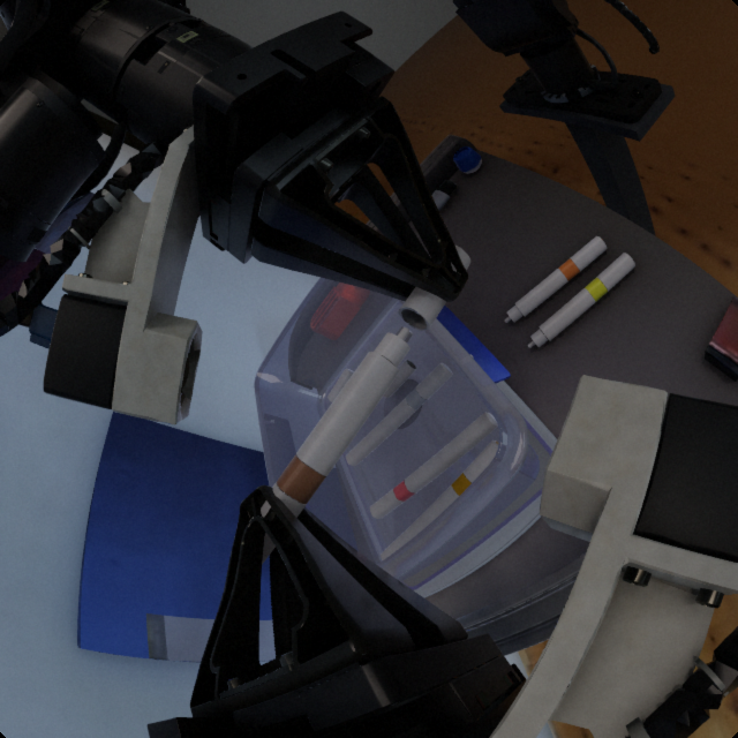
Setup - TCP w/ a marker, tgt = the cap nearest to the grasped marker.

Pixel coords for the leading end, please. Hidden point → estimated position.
(407, 328)
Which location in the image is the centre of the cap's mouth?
(413, 319)
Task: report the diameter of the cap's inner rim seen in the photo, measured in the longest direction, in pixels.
29 px
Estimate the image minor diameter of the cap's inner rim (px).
13 px
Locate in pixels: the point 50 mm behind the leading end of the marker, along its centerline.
(327, 441)
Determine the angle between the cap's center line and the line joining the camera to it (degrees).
64 degrees
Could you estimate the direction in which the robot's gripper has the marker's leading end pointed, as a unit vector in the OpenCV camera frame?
[0.57, -0.80, 0.18]
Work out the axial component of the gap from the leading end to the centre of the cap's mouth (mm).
4 mm
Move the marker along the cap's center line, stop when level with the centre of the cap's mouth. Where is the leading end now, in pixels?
(413, 319)
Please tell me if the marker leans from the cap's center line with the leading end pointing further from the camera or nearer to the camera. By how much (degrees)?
nearer, 5 degrees
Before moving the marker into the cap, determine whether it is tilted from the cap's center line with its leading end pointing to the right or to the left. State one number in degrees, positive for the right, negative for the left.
+1
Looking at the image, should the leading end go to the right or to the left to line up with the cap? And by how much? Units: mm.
0 mm
